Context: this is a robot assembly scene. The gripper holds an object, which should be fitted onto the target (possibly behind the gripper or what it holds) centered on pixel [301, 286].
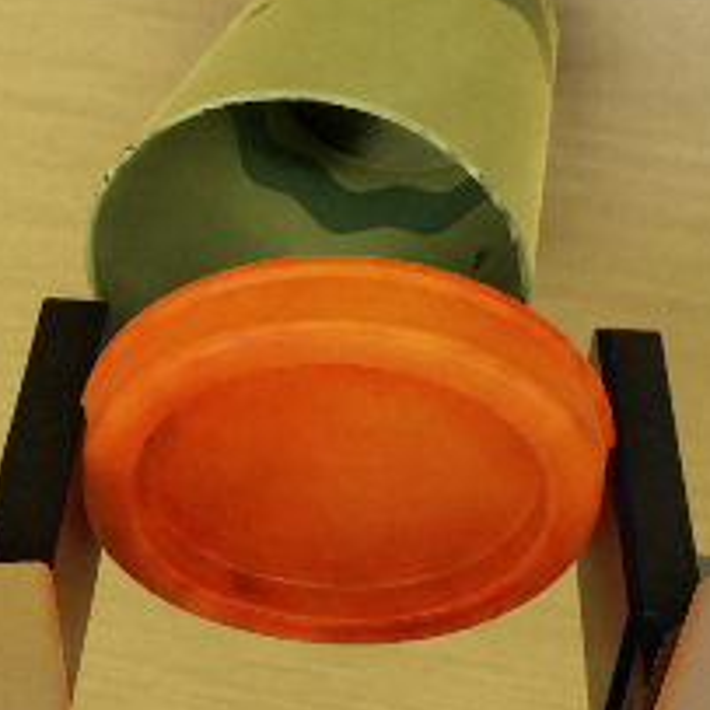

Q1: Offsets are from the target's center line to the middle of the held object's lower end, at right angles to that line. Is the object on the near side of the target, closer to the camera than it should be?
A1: No
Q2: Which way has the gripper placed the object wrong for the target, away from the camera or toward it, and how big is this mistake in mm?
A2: Away from the camera, 9 mm.
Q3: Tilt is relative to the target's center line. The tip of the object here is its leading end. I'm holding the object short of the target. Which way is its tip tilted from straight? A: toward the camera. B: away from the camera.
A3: A
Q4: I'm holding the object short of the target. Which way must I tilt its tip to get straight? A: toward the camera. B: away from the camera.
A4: B
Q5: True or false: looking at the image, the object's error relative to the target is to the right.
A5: True
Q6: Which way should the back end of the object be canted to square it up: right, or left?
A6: It should be canted left.
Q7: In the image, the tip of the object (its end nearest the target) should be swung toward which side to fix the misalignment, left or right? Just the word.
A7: right
